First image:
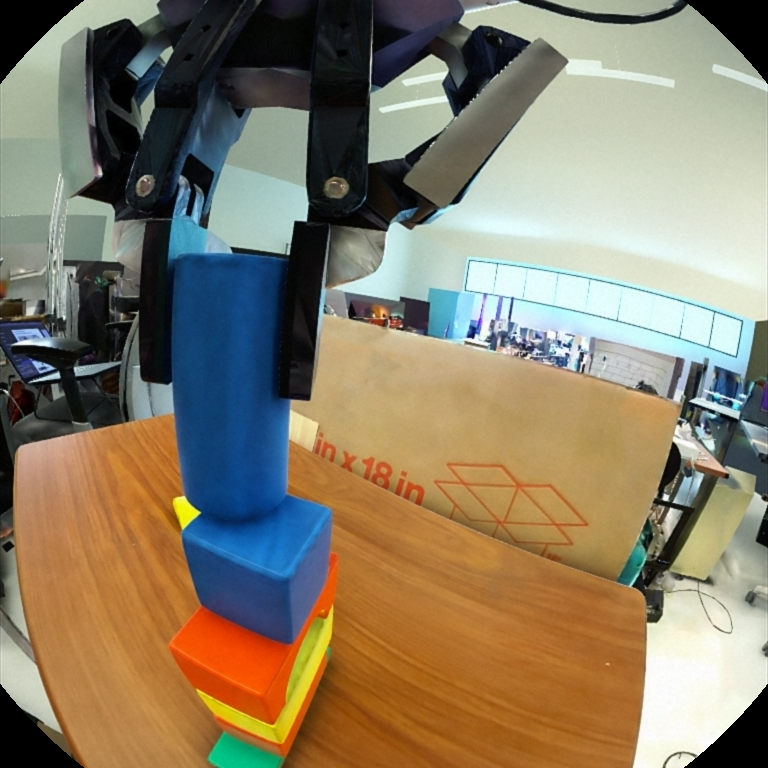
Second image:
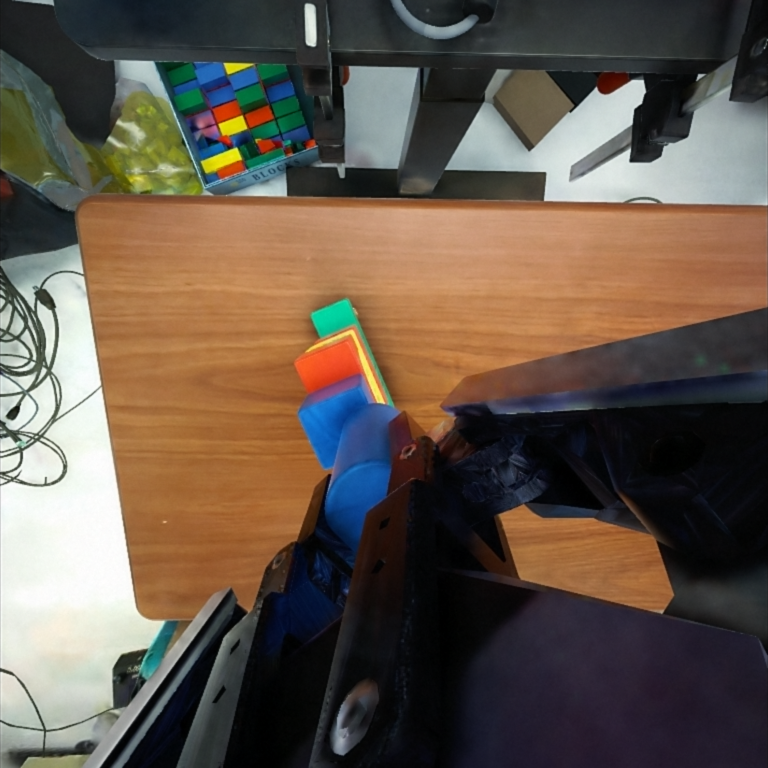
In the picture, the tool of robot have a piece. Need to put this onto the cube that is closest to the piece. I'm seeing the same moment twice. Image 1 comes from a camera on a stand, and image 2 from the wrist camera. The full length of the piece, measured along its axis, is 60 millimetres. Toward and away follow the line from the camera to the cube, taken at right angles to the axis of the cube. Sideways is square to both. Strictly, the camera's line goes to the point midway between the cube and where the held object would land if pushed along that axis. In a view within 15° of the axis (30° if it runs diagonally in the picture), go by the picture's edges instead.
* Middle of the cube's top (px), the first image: x=258, y=519
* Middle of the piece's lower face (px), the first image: x=235, y=486
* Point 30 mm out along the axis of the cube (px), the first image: x=255, y=406
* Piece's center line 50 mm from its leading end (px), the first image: x=235, y=301
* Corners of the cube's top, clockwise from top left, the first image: x=176, y=530, x=241, y=476, x=334, y=505, x=287, y=580
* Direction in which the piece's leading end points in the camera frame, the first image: [-0.14, 0.95, 0.28]
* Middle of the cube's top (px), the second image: x=341, y=430
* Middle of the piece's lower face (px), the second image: x=376, y=436
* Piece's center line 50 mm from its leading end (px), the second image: x=376, y=492
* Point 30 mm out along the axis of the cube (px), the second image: x=335, y=458
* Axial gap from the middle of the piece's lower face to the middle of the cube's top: 0.7 mm
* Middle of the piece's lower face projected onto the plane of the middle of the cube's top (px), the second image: x=376, y=436
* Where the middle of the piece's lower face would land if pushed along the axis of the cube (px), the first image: x=235, y=488
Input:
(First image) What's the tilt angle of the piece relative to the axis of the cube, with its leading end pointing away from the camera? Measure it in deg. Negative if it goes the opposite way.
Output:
1
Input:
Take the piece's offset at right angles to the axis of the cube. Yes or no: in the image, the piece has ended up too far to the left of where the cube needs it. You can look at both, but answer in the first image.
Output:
Yes
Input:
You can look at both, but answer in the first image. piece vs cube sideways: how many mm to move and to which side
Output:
5.6 mm, right
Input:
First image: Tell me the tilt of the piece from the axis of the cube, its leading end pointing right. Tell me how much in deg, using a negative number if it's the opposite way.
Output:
0
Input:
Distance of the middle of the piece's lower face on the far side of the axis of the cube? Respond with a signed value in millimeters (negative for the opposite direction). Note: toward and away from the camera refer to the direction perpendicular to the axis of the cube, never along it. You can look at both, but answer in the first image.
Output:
14.0
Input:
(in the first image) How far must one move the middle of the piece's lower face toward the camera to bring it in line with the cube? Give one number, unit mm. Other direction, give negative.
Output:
14.0
